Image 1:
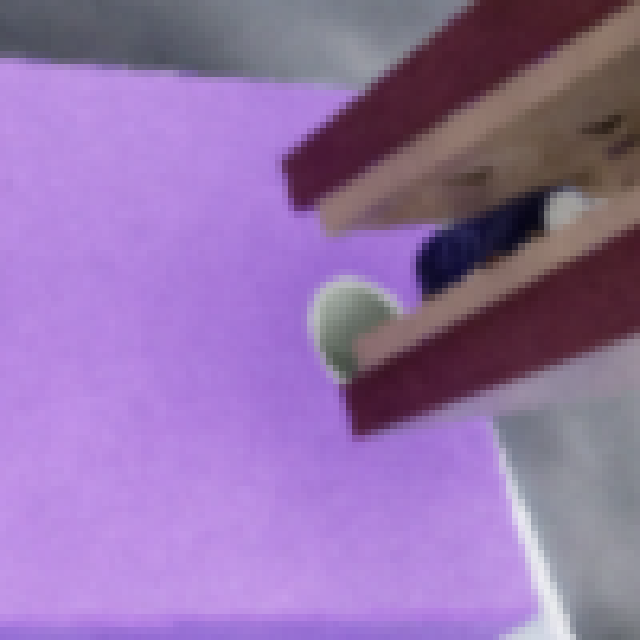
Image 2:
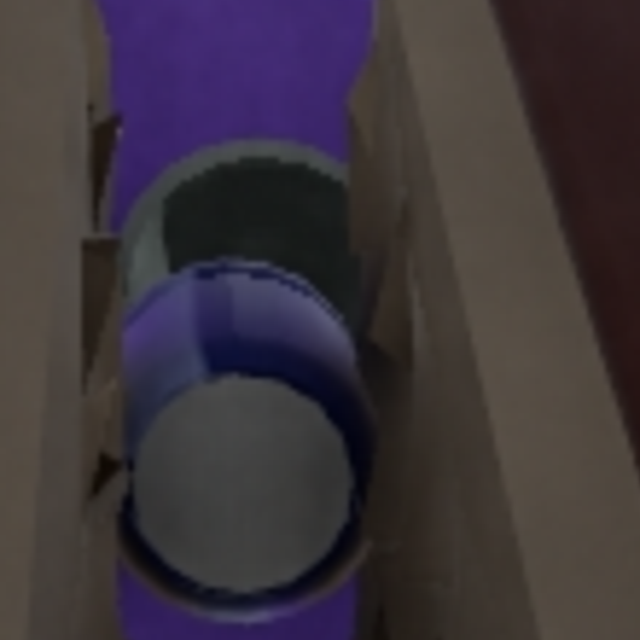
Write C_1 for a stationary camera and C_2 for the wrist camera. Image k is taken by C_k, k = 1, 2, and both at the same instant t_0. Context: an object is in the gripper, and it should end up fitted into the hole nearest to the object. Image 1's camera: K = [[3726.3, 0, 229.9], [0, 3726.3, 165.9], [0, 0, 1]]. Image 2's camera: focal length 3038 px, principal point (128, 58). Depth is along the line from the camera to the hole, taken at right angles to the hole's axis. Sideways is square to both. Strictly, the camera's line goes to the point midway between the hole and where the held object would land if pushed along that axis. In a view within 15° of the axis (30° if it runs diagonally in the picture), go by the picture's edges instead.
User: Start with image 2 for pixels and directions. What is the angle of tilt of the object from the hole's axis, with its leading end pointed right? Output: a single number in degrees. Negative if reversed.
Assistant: -5

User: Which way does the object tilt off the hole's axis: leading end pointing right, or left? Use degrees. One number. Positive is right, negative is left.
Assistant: -5

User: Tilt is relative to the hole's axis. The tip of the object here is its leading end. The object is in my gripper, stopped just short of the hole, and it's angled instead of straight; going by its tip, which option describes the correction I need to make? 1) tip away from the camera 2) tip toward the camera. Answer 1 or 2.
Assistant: 2

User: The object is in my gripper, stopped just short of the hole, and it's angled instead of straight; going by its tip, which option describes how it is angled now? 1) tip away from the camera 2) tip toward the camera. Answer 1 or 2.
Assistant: 1
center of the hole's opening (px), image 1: (365, 339)
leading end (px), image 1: (447, 282)
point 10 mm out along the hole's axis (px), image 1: (458, 272)
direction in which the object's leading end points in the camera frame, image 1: [-0.65, 0.32, 0.69]
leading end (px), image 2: (231, 382)
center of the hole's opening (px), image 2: (263, 290)
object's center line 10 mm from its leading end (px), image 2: (241, 474)
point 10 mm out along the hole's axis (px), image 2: (220, 396)
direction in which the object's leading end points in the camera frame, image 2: [0.01, -0.09, 1.00]
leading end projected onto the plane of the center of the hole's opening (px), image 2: (268, 291)
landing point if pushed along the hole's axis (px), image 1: (366, 341)

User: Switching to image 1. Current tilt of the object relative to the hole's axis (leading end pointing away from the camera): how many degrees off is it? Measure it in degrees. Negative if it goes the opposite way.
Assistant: -2

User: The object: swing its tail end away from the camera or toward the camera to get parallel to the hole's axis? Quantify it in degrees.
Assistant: 2° toward
